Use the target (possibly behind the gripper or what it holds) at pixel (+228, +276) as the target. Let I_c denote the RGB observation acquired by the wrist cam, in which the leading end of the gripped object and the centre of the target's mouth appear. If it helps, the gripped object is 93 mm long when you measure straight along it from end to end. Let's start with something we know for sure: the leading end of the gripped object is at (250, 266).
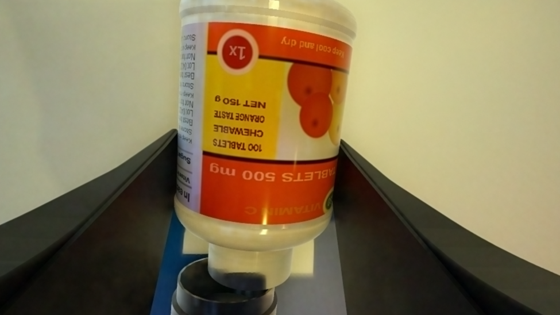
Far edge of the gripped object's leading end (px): (250, 246)
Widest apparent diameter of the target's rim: 93 px
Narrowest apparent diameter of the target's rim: 45 px
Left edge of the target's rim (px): (180, 273)
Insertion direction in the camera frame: [-0.11, 0.99, 0.13]
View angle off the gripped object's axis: 60 degrees
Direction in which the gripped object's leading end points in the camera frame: [-0.10, 0.97, 0.21]
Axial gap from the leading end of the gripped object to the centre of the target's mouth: 0.37 cm
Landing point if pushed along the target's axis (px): (249, 275)
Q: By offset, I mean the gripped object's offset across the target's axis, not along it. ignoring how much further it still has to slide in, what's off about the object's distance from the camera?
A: it's too far
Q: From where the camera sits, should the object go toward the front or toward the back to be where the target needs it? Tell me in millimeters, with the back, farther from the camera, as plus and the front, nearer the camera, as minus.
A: -1.8 mm
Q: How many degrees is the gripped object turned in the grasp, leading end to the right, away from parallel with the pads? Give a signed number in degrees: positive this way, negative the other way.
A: -2
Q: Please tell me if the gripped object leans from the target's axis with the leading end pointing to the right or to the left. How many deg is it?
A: Right, 1 degree
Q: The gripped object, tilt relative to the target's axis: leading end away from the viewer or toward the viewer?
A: Away
